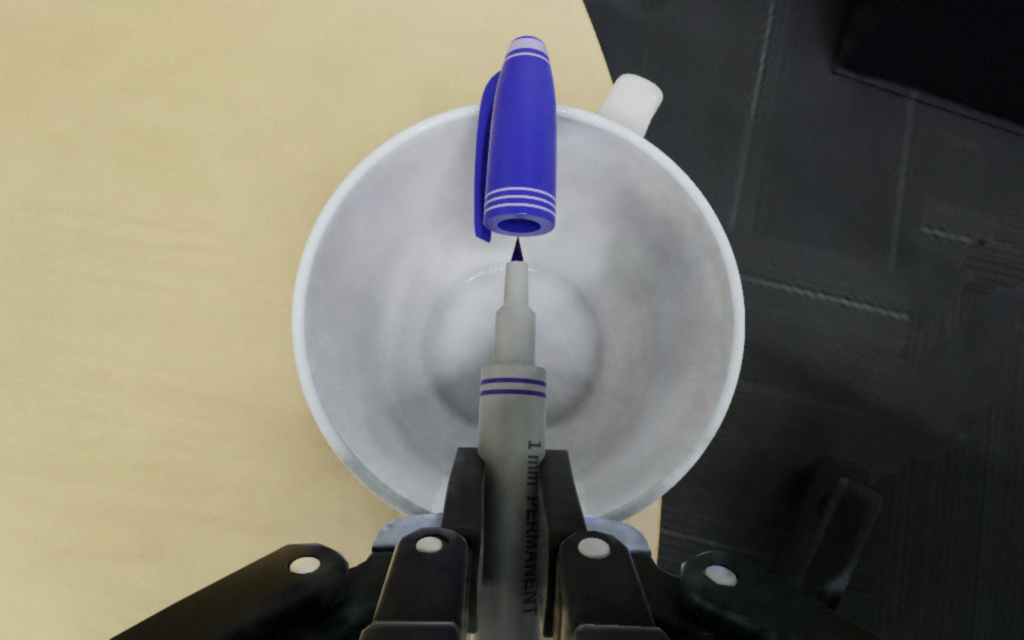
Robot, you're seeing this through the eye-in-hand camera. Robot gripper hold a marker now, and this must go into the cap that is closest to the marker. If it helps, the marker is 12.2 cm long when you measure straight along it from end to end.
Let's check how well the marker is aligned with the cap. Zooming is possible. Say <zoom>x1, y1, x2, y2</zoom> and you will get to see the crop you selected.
<zoom>460, 190, 620, 350</zoom>
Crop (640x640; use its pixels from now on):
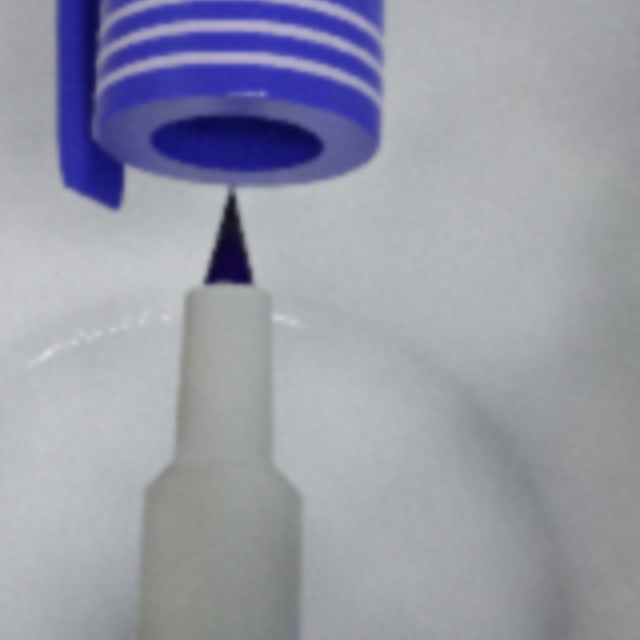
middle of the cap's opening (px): (236, 143)
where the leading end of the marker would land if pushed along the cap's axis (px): (233, 158)
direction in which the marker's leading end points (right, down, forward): [0.03, -0.97, 0.25]

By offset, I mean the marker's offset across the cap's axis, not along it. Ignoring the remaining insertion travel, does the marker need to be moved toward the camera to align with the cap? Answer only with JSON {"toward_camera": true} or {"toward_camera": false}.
{"toward_camera": true}

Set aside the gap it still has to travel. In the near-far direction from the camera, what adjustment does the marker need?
Move it nearer the camera.
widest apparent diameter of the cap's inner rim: 174 px
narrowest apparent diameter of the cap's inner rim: 55 px
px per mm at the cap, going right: 15.9
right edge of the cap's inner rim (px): (324, 147)

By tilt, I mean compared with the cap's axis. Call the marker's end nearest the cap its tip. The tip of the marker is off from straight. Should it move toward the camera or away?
toward

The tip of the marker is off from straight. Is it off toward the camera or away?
away
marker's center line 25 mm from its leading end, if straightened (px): (214, 566)
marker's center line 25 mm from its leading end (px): (221, 559)
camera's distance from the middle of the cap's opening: 14.9 cm
